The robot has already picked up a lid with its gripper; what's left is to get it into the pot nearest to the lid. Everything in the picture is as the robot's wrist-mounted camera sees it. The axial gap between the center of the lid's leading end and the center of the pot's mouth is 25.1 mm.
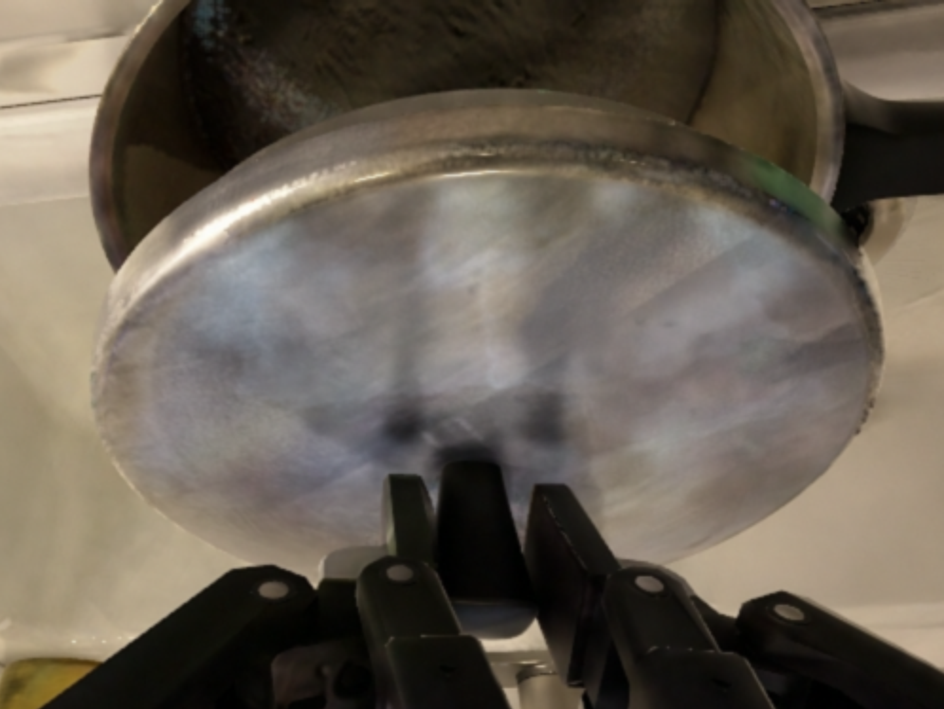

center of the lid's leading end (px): [464, 366]
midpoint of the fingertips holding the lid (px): [471, 525]
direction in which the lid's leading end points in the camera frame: [0.02, -0.85, 0.53]
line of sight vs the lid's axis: 53 degrees
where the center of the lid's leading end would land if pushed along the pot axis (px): [459, 280]
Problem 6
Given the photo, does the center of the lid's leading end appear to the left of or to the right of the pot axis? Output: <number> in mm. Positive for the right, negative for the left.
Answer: 1.2
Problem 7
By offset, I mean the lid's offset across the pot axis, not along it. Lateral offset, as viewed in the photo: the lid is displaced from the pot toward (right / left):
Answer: Right
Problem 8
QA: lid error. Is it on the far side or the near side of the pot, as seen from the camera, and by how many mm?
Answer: Far side, 11.1 mm
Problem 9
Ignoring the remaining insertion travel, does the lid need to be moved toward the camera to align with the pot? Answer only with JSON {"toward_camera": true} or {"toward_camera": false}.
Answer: {"toward_camera": true}
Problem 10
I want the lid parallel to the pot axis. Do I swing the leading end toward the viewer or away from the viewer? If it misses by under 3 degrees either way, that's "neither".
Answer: neither
